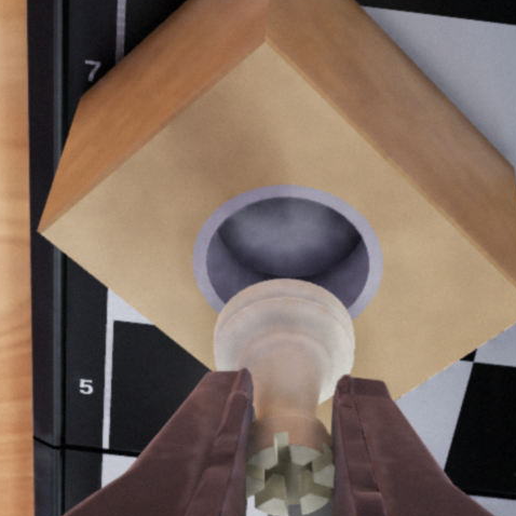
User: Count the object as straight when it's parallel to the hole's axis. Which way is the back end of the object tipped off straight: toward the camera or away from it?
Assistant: The back end is tipped toward the camera.

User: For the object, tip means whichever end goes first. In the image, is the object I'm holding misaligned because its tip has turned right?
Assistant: No

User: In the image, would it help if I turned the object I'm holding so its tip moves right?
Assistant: Yes

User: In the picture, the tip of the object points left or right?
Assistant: left

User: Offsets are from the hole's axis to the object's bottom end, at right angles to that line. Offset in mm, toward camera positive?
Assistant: -4.7 mm

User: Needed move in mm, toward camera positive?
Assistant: 4.7 mm

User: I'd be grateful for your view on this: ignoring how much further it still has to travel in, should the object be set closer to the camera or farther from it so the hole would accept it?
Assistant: closer
